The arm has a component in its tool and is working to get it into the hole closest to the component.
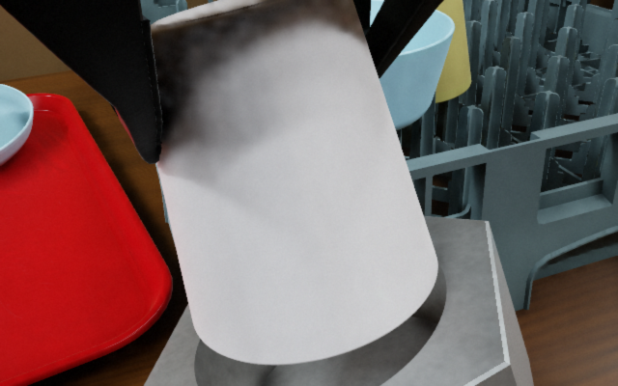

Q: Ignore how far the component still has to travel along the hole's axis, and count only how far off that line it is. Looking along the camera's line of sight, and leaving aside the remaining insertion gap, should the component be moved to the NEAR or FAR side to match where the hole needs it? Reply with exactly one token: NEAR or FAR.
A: NEAR
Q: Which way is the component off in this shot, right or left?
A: It's off to the right.
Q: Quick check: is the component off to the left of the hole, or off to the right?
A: It's off to the right.
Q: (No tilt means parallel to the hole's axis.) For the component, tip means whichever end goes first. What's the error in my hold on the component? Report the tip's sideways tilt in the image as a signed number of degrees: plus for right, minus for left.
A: -8°
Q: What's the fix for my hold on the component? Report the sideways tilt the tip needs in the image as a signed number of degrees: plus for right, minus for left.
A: 8°
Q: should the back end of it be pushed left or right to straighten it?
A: left
